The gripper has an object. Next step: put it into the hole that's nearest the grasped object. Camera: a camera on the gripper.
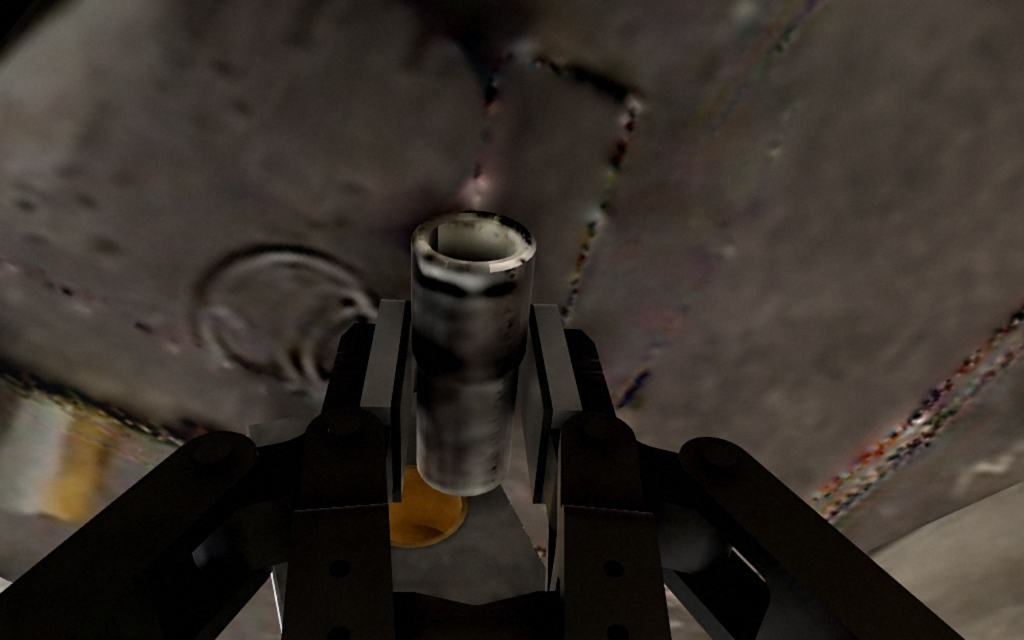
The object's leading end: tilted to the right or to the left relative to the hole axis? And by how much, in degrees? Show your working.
Leading end at [463, 465]
50 mm back along its center line: [472, 275]
If it were straight, that would be at [471, 272]
The difference has a component of 0.5 px to the right
At about 5.27 px/mm, that's 0.5 / 5.27 = 0.1 mm
Its back end leans asin(0.1 / 50) = 0° that way
Answer: 0°
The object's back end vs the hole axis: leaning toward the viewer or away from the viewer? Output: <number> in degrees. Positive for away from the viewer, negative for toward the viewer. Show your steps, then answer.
If it were straight, the object would be seen about 46° from end-on
It's seen about 45° from end-on
Its back end leans 46 - 45 = 1° toward the viewer, so its leading end points away from the viewer
Answer: -1
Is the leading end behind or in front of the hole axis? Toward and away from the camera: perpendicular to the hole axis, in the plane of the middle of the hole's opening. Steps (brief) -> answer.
Leading end at [463, 465], hole at [412, 503]
Gap along the axis ≈ 7.7 mm
Pushed straight in, it lands at [462, 489]
Its miss has a component of 14.2 px away from the viewer
Scale that way ≈ 3.24 px/mm
Offset = 14.2 / 3.24 = 4.4 mm
Answer: behind
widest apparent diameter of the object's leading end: 93 px
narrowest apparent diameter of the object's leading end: 67 px
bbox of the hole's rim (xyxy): [362, 469, 461, 542]
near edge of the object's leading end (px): [463, 500]
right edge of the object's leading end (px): [509, 465]
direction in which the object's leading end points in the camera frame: [-0.07, 0.82, 0.56]
